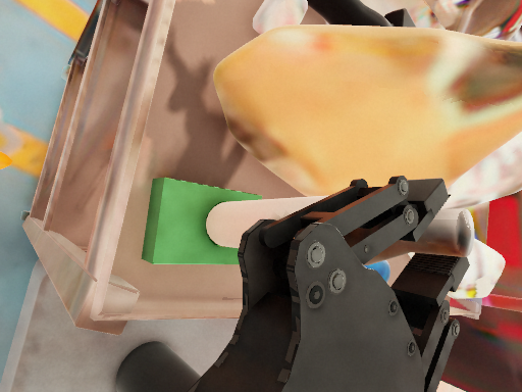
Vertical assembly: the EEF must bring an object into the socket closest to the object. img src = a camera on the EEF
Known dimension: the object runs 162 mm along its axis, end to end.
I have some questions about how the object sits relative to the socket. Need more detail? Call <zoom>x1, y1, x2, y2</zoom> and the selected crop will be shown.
<zoom>180, 160, 290, 270</zoom>
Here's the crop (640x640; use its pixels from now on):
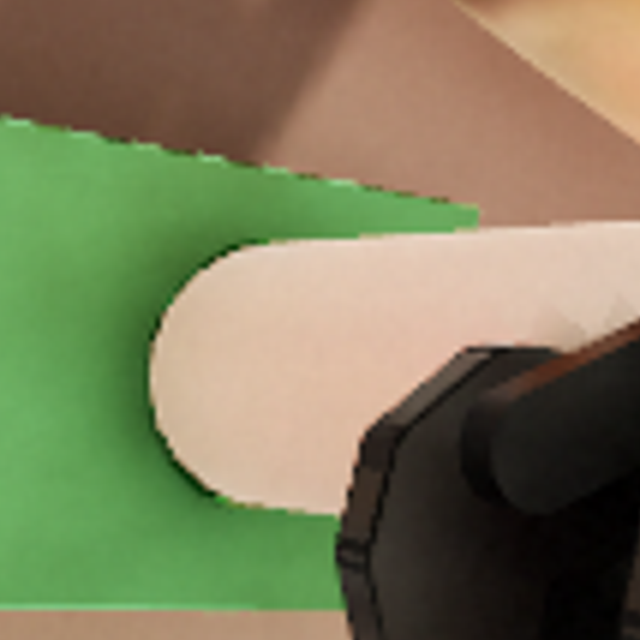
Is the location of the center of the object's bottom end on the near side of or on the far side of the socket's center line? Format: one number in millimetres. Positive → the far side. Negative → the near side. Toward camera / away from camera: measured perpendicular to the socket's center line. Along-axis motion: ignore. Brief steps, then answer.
Leading end at (261, 373), socket at (270, 373)
Gap along the axis ≈ 2.5 mm
Pushed straight in, it lands at (251, 372)
Its miss has a component of 19.5 px to the near side
Scale that way ≈ 6.43 px/mm
Offset = 19.5 / 6.43 = 3.0 mm
Answer: -3.0
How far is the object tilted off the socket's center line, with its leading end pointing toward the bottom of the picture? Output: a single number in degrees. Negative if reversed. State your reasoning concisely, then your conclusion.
Leading end at (261, 373)
30 mm back along its center line: (401, 378)
If it were straight, that would be at (400, 392)
The difference has a component of 13.6 px toward the top of the picture
At about 8.59 px/mm, that's 13.6 / 8.59 = 1.6 mm
Its tail end leans asin(1.6 / 30) = 3° that way, so its leading end points toward the bottom of the picture
Answer: 3
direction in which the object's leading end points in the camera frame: [-0.63, 0.05, 0.77]
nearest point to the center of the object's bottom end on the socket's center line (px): (281, 375)
